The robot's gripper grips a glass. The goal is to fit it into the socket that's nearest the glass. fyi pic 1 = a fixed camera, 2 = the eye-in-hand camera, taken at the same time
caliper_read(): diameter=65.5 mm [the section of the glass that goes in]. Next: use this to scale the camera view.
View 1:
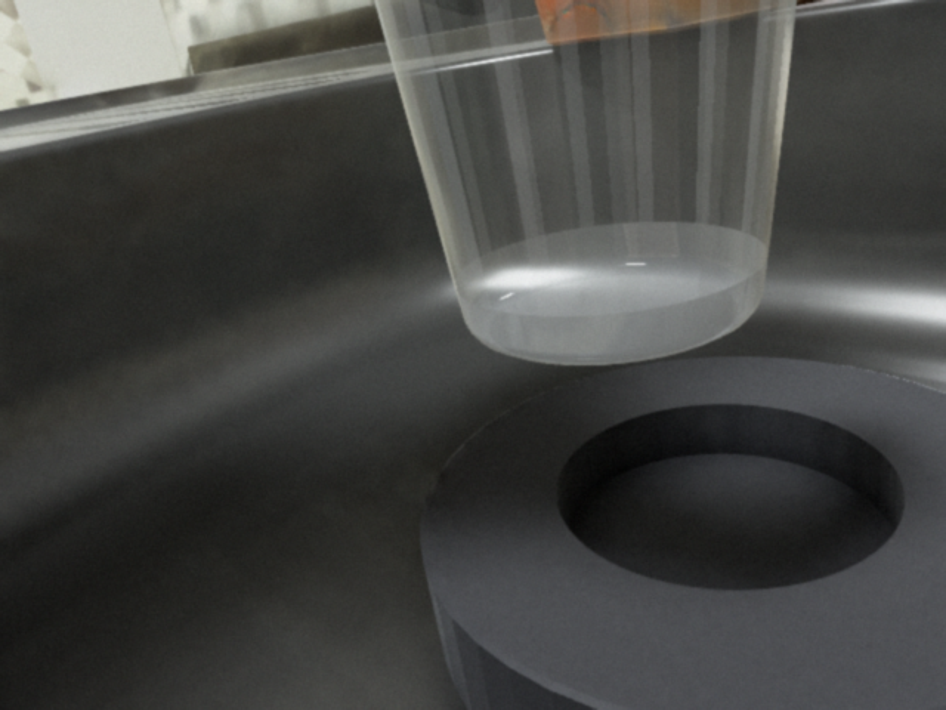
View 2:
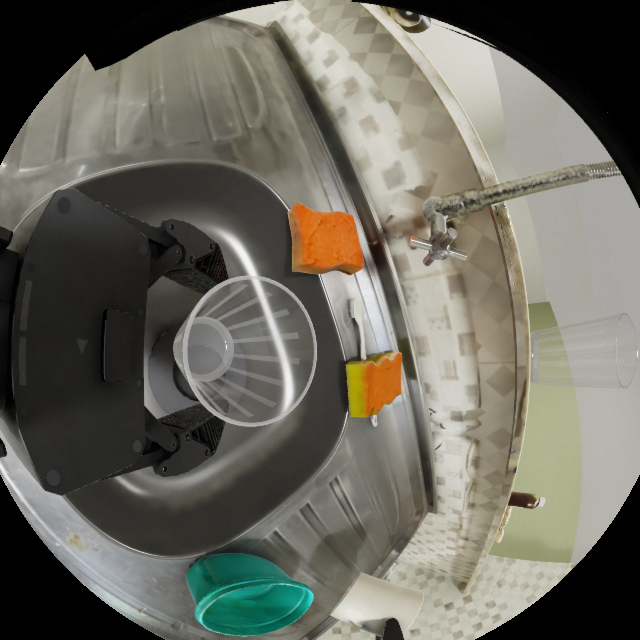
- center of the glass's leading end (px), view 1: (609, 313)
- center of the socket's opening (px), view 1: (718, 480)
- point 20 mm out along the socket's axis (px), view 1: (714, 391)
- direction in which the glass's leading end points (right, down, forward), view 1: [0.15, 0.92, 0.37]
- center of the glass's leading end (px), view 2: (201, 349)
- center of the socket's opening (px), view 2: (200, 373)
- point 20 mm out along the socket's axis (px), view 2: (204, 375)
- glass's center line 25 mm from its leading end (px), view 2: (208, 349)
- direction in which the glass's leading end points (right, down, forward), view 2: [-0.68, 0.09, 0.73]
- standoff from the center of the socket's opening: 29.9 mm
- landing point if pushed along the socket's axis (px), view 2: (195, 348)
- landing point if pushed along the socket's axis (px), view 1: (621, 433)
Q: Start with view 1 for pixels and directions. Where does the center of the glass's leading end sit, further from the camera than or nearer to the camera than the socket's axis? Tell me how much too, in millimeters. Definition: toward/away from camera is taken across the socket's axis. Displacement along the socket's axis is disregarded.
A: further, 21.3 mm
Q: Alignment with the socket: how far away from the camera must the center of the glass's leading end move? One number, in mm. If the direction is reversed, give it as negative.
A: -21.3
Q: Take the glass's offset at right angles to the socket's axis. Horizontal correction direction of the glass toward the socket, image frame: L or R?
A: R
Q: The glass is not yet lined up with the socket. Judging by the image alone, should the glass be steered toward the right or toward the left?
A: Toward the right
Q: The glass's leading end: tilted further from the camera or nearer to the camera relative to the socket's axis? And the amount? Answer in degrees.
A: nearer, 0.7°
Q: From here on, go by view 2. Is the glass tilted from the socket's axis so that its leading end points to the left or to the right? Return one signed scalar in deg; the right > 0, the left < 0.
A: -0.9
